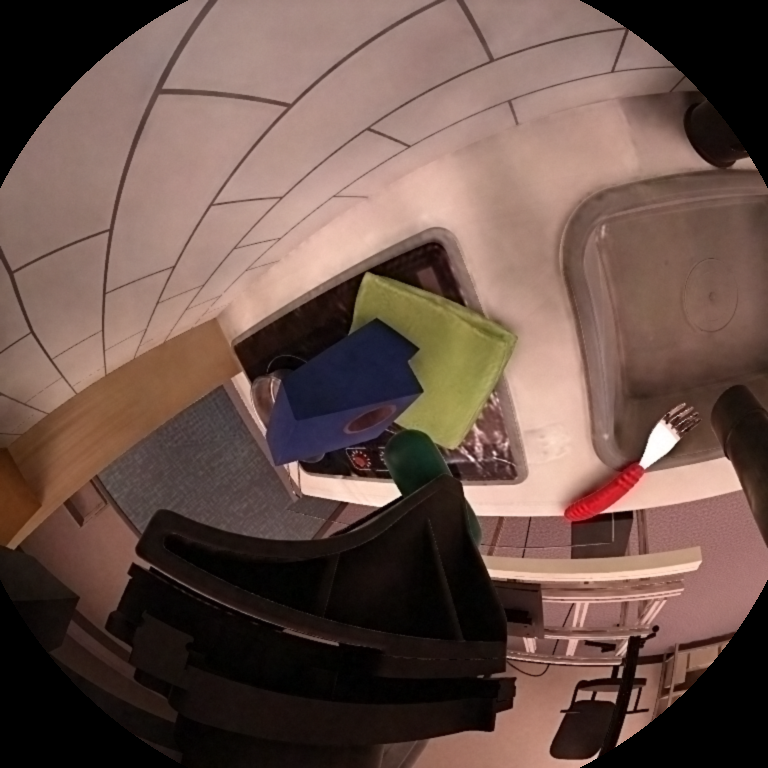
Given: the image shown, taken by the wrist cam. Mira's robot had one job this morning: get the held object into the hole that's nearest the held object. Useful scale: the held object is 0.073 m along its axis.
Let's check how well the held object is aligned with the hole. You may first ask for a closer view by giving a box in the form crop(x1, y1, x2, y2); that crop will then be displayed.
crop(280, 330, 480, 530)
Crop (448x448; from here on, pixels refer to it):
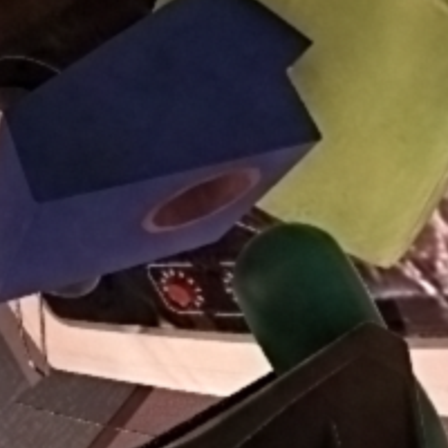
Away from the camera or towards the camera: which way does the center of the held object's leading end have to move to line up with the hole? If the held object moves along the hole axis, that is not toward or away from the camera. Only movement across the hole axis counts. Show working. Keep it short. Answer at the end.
Leading end at (263, 230), hole at (202, 201)
Gap along the axis ≈ 16.5 mm
Pushed straight in, it lands at (231, 167)
Its miss has a component of 17.7 px towards the camera
Scale that way ≈ 1.23 px/mm
Offset = 17.7 / 1.23 = 14.4 mm
=> away
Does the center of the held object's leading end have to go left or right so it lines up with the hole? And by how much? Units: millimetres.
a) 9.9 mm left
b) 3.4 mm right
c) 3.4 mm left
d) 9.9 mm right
a
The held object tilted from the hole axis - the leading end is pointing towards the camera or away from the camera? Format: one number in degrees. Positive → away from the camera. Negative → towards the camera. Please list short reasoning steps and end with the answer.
If it were straight, the held object would be seen about 78° from end-on
It's seen about 81° from end-on
Its tail end leans 81 - 78 = 3° away from the camera, so its leading end points towards the camera
=> -3
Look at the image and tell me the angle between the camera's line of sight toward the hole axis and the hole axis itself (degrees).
74 degrees
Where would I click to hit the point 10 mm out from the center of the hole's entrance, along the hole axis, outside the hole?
(219, 236)
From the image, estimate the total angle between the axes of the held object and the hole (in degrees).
3 degrees
